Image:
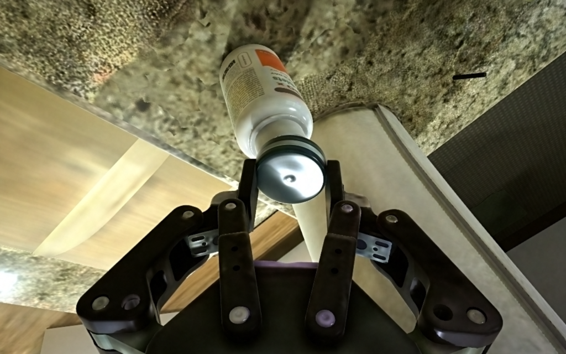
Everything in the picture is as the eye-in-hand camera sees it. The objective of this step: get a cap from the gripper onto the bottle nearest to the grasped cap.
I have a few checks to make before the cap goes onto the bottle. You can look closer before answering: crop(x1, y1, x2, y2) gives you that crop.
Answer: crop(240, 90, 360, 210)
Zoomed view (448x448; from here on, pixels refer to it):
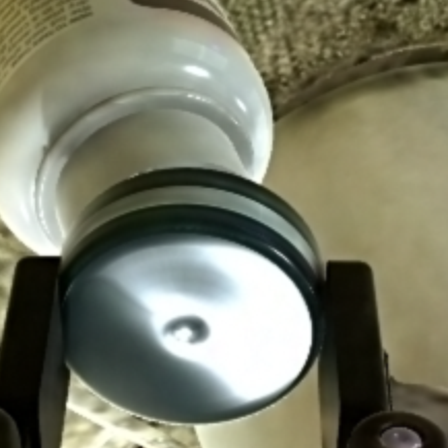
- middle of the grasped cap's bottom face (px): (191,275)
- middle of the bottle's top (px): (170,242)
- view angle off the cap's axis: 39°
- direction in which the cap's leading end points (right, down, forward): [0.07, -0.65, 0.75]
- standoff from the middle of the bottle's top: 10.1 mm
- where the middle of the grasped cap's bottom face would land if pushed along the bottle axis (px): (173,234)
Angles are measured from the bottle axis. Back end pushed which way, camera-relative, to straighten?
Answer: Away from the camera.
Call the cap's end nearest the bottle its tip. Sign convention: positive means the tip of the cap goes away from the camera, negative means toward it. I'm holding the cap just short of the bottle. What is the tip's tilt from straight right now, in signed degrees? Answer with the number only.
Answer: 9
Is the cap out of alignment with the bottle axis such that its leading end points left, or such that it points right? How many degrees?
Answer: right, 17°
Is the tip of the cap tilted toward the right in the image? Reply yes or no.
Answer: yes
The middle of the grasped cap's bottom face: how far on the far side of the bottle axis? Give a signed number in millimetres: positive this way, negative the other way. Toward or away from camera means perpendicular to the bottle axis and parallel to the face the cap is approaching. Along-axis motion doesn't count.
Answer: -1.5
